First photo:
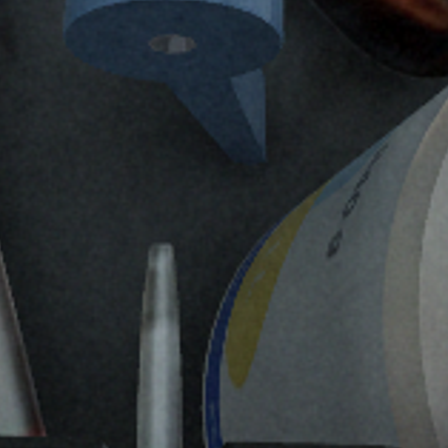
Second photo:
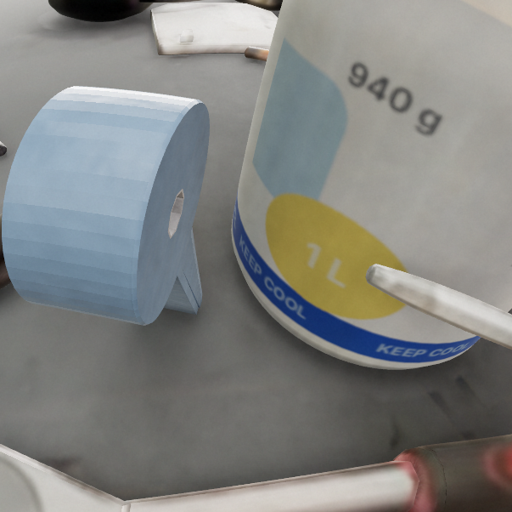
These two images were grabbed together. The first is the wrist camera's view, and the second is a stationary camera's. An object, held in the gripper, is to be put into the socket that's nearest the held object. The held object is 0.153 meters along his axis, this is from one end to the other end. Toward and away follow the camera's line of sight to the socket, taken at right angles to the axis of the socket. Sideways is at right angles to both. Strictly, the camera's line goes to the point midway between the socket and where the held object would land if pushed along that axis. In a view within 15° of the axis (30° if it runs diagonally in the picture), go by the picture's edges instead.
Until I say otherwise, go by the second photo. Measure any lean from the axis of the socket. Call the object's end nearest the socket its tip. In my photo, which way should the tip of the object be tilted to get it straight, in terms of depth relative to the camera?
Away from the camera

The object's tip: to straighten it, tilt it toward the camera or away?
Away, by 8°.

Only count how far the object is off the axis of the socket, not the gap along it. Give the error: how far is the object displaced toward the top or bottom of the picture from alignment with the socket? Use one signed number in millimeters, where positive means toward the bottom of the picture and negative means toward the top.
+1.8 mm

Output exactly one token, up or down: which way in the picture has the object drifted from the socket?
down

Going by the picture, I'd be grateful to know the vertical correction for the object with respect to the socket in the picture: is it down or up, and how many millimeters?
Up, 1.8 mm

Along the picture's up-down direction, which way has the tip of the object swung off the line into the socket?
Upward

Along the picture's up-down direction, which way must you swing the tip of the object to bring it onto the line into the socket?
Downward

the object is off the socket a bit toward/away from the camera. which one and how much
away, 1.2 mm

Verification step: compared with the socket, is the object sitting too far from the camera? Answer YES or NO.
YES

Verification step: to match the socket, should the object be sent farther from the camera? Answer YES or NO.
NO
